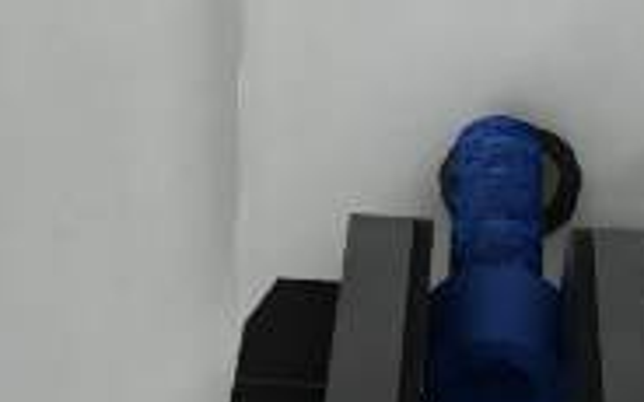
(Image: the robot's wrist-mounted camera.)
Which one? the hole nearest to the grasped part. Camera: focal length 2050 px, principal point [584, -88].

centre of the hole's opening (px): [511, 184]
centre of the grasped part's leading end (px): [498, 148]
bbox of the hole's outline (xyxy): [463, 141, 559, 226]
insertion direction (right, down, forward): [-0.09, -0.35, 0.93]
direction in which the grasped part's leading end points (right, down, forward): [-0.02, -0.59, 0.80]
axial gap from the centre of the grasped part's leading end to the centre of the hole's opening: 1.5 mm
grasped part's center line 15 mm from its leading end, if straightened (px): [508, 232]
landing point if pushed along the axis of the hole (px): [497, 140]
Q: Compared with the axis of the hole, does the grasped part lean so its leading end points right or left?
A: right
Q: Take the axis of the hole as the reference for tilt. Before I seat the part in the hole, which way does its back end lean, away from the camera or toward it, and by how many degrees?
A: Away from the camera, by 15 degrees.
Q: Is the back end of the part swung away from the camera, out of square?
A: Yes
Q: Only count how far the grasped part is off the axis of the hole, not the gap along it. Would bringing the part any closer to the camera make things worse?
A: Yes
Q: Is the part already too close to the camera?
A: Yes
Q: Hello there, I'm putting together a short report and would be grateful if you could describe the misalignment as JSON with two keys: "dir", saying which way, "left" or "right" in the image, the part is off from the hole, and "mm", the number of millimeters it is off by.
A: {"dir": "left", "mm": 0.8}
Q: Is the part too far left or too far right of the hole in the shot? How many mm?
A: Left, 0.8 mm
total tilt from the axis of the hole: 16 degrees
